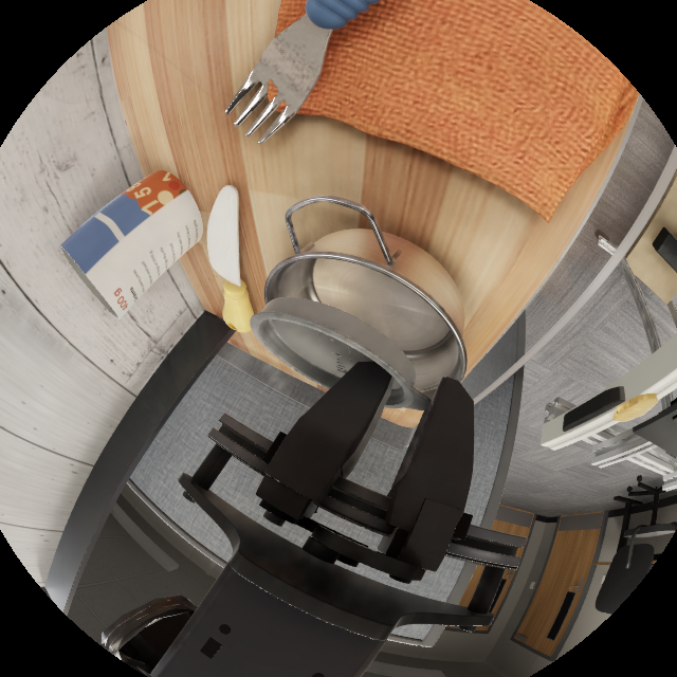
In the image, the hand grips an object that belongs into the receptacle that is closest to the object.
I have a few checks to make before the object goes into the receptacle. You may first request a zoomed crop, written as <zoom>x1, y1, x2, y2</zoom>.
<zoom>220, 170, 610, 560</zoom>
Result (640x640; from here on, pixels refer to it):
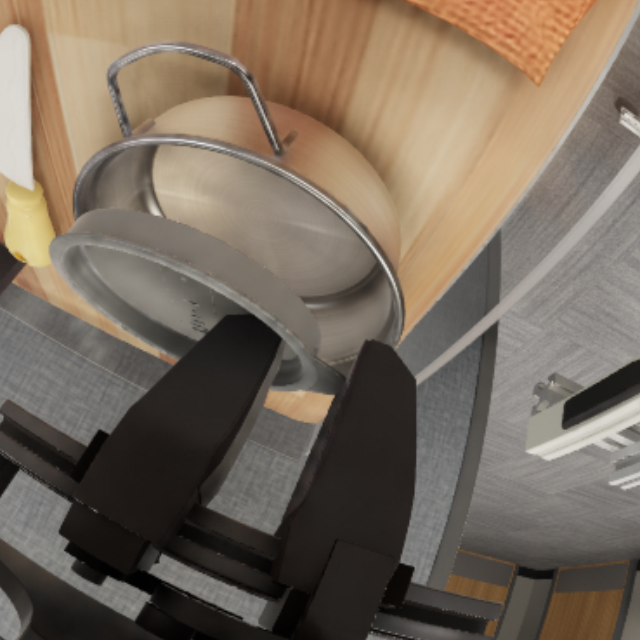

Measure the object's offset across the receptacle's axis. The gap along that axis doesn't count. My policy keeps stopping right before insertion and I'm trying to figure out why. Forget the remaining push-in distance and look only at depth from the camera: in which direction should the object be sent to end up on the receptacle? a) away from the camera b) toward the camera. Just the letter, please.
a

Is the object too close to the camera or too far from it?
Too close

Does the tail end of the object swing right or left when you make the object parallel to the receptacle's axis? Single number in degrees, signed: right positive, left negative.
-2

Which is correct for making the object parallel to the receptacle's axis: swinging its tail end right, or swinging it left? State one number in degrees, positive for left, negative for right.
2

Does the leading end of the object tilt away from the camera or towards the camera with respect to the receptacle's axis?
Towards

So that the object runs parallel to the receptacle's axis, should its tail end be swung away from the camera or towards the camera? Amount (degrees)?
Towards, 7 degrees
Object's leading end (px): (192, 295)
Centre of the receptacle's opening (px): (221, 289)
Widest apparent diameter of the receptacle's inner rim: 346 px
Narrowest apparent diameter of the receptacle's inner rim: 188 px
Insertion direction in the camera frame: [0.44, -0.75, 0.50]
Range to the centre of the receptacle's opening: 11.9 cm
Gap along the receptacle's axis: 14.1 mm
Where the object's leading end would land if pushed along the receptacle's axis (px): (218, 250)
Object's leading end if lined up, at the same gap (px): (199, 331)
